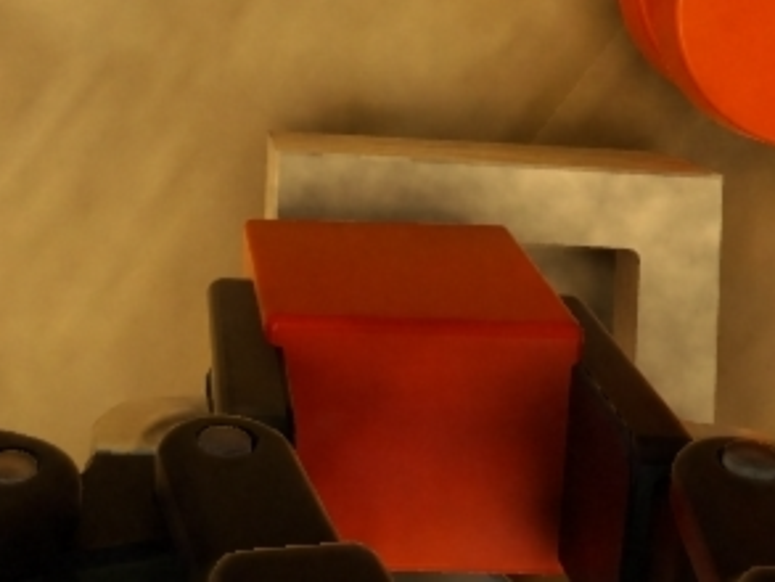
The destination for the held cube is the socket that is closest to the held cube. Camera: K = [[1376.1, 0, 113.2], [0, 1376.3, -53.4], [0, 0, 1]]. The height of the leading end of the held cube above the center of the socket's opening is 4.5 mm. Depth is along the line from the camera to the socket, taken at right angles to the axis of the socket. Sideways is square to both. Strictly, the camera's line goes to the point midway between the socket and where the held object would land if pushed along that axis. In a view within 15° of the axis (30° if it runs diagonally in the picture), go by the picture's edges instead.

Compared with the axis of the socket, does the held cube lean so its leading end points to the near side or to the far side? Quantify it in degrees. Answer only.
8.9 deg to the near side

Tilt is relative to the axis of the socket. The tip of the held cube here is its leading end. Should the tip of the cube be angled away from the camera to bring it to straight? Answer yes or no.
yes

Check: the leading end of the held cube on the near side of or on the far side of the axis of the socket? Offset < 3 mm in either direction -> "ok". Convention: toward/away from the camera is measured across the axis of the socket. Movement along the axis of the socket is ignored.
Near side

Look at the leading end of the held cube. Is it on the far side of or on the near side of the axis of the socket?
Near side

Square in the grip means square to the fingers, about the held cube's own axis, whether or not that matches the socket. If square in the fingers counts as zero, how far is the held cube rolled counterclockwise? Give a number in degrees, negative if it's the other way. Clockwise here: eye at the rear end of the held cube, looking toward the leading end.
1.0
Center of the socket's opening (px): (482, 372)
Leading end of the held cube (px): (370, 326)
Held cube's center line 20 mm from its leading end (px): (397, 397)
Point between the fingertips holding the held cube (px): (387, 362)
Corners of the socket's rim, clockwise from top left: (337, 231), (640, 249), (630, 516), (326, 493)
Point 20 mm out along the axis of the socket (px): (515, 420)
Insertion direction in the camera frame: [0.07, 0.03, 1.00]
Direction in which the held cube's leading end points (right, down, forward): [0.03, -0.13, 0.99]
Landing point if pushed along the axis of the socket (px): (366, 318)
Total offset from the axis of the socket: 16.3 mm
